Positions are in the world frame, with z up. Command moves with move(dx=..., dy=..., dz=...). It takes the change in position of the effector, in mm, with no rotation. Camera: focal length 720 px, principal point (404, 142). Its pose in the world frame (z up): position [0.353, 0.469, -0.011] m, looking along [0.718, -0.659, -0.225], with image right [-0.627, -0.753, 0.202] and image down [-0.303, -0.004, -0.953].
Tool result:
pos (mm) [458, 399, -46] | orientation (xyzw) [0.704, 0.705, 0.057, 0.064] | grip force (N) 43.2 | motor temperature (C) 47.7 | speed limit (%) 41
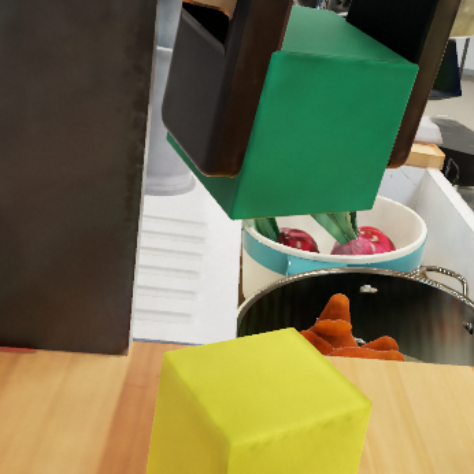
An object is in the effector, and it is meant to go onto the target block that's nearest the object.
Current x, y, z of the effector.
[458, 399, -46]
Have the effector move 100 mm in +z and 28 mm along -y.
move(dx=0, dy=-28, dz=100)
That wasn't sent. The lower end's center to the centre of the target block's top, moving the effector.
move(dx=-11, dy=-1, dz=-36)
